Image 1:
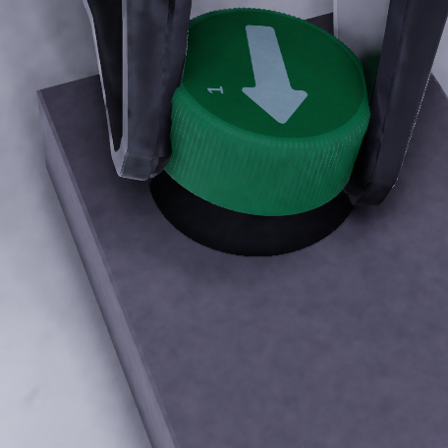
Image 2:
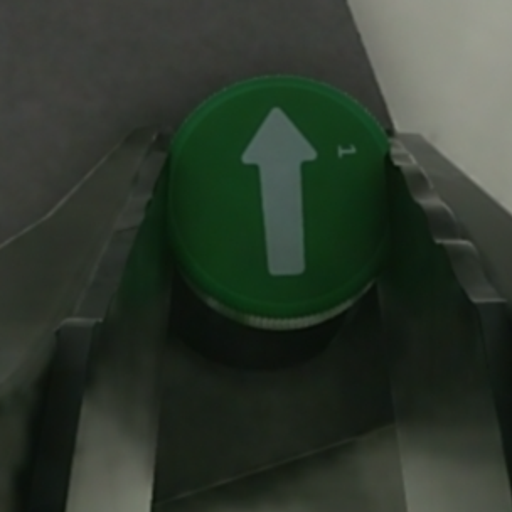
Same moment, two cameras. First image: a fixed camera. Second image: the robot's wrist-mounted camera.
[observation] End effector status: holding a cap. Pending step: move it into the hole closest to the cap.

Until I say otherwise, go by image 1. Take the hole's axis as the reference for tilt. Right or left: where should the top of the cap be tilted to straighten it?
left

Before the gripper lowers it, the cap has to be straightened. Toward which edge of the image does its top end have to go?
Left

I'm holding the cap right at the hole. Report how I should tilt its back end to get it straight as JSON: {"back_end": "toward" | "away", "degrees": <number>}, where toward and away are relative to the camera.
{"back_end": "toward", "degrees": 8}

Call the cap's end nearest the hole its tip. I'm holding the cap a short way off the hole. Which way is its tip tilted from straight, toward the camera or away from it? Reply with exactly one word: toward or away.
toward

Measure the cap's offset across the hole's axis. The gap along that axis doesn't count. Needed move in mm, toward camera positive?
-3 mm

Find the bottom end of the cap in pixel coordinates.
[250, 139]

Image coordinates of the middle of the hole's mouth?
[254, 168]

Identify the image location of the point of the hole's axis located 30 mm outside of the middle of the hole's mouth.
[261, 25]

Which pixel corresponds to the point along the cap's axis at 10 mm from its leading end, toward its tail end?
[265, 85]

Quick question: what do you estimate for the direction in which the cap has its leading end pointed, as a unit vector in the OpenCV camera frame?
[-0.17, 0.73, 0.66]

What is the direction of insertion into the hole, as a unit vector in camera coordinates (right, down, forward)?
[0.01, 0.65, 0.76]

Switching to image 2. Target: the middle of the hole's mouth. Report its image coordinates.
[256, 251]

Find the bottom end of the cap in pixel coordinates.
[279, 210]

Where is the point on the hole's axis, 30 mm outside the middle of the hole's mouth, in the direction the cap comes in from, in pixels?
[307, 182]

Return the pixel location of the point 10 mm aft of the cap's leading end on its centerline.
[281, 195]

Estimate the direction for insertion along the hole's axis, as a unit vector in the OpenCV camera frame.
[-0.19, 0.42, 0.89]

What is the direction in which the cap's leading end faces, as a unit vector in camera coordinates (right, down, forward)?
[-0.01, 0.32, 0.95]

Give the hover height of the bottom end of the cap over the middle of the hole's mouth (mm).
10

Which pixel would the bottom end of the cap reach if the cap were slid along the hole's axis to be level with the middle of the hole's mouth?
[263, 231]

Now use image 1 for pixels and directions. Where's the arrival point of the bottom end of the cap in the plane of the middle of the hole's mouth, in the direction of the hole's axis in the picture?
[248, 183]
